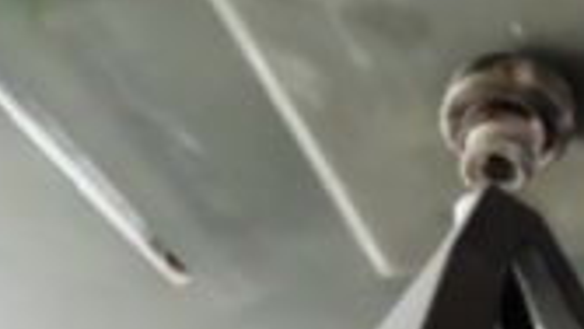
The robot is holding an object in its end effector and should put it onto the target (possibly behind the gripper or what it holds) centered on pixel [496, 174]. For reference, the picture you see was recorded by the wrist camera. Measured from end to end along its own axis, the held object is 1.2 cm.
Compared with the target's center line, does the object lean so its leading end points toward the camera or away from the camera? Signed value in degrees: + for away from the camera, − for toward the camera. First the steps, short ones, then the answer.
Leading end at [481, 206]
10 mm back along its center line: [487, 244]
If it were straight, that would be at [473, 242]
The difference has a component of 0.2 px away from the camera
At about 3.35 px/mm, that's 0.2 / 3.35 = 0.1 mm
Its back end leans asin(0.1 / 10) = 1° that way, so its leading end points toward the camera
Answer: -1

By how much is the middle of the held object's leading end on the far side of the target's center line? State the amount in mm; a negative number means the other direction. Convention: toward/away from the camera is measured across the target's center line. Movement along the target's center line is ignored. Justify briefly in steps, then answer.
Leading end at [481, 206], target at [496, 174]
Gap along the axis ≈ 7.9 mm
Pushed straight on, it lands at [487, 179]
Its miss has a component of 7.5 px away from the camera
Scale that way ≈ 3.35 px/mm
Offset = 7.5 / 3.35 = 2.2 mm
Answer: 2.2

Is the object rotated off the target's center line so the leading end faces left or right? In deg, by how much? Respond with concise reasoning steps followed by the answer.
Leading end at [481, 206]
10 mm back along its center line: [487, 244]
If it were straight, that would be at [473, 242]
The difference has a component of 14.8 px right
At about 5.05 px/mm, that's 14.8 / 5.05 = 2.9 mm
Its back end leans asin(2.9 / 10) = 17° that way, so its leading end points left
Answer: left, 17°

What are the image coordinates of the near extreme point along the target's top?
[503, 147]

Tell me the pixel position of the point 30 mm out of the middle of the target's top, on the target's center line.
[471, 285]
